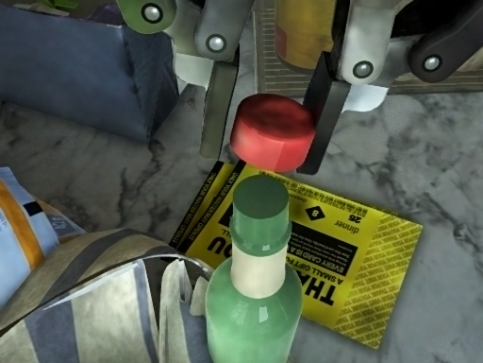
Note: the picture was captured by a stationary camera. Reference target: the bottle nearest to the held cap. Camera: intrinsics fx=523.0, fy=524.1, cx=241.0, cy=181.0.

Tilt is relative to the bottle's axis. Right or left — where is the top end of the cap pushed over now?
It is pushed over to the right.
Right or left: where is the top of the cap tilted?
right
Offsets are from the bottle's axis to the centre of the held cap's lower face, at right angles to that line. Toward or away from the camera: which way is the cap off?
Away from the camera
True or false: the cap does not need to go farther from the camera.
True
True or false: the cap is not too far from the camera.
False
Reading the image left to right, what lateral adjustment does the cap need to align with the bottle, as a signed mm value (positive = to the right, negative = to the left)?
-2.7 mm
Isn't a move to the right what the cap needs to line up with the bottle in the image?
No
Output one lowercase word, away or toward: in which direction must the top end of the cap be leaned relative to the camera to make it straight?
toward
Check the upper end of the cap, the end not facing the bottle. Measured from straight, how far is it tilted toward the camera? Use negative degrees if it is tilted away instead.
-8°
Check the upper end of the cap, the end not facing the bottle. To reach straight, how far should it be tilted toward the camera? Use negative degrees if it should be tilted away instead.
8°
